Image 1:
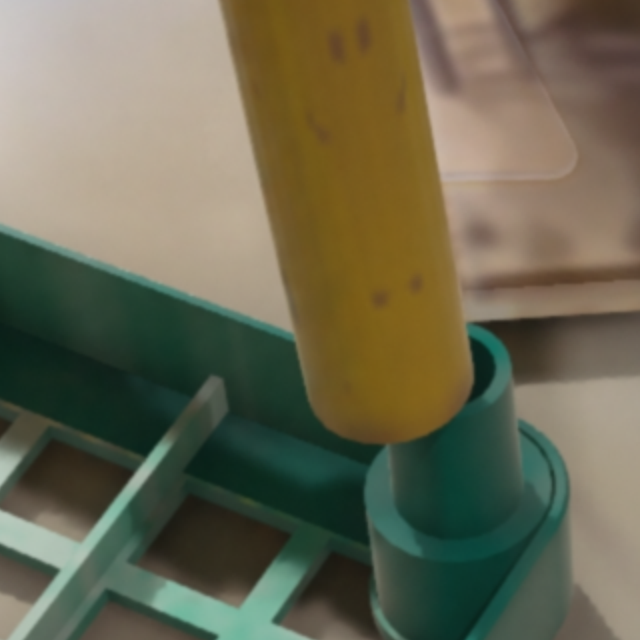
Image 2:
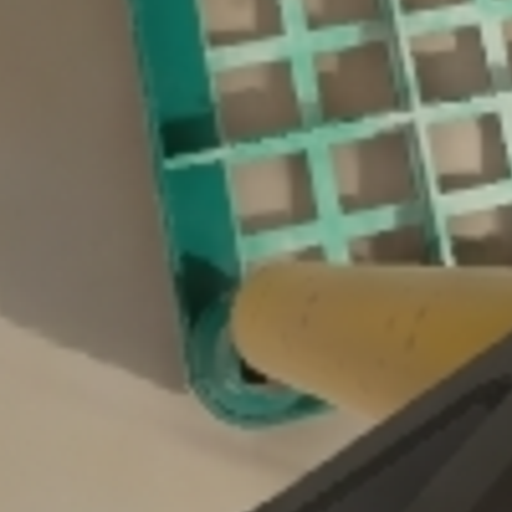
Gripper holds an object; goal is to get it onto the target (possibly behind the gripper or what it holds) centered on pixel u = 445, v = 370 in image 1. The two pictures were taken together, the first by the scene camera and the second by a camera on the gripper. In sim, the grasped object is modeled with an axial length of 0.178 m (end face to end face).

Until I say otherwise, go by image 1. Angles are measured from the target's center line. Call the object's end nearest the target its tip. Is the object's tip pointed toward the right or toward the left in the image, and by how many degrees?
Toward the right, 3.1°
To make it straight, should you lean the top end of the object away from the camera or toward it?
toward
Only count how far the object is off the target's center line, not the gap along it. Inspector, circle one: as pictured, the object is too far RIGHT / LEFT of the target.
Left
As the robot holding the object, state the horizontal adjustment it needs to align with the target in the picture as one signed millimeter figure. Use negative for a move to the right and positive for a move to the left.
-6.5 mm
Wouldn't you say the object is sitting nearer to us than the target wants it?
Yes
